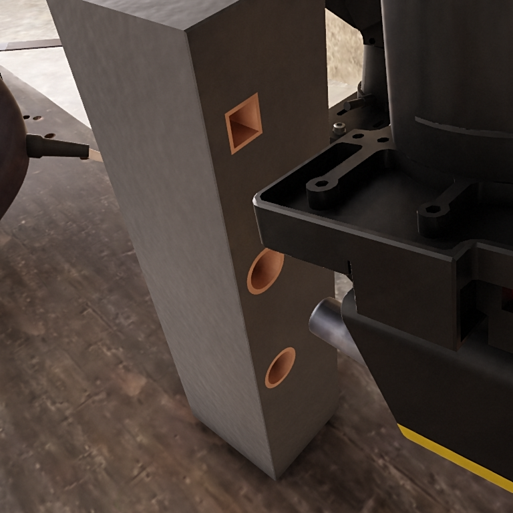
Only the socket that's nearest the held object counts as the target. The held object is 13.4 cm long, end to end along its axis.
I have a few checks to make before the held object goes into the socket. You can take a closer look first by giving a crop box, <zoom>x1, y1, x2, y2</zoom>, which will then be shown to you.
<zoom>210, 200, 390, 380</zoom>
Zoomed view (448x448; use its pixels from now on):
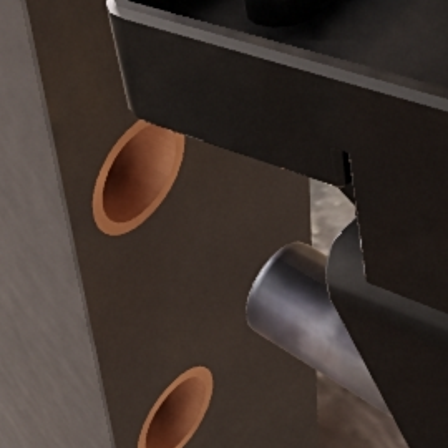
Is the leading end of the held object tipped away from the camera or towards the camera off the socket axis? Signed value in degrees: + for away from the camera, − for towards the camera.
-1.3
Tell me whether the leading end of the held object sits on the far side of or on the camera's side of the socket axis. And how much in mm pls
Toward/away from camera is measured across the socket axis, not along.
4.6 mm to the far side
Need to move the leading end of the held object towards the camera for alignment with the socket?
Yes
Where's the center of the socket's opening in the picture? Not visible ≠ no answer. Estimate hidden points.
(139, 173)
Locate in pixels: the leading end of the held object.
(273, 283)
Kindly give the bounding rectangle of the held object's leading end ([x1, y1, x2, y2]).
[242, 238, 304, 328]
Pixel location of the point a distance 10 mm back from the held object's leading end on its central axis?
(334, 318)
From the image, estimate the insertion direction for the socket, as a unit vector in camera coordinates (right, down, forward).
[-0.74, -0.40, 0.54]
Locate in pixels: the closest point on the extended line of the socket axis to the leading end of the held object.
(276, 249)
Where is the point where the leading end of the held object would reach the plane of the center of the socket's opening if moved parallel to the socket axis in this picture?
(139, 207)
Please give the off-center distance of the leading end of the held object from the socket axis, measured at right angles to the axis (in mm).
6.2
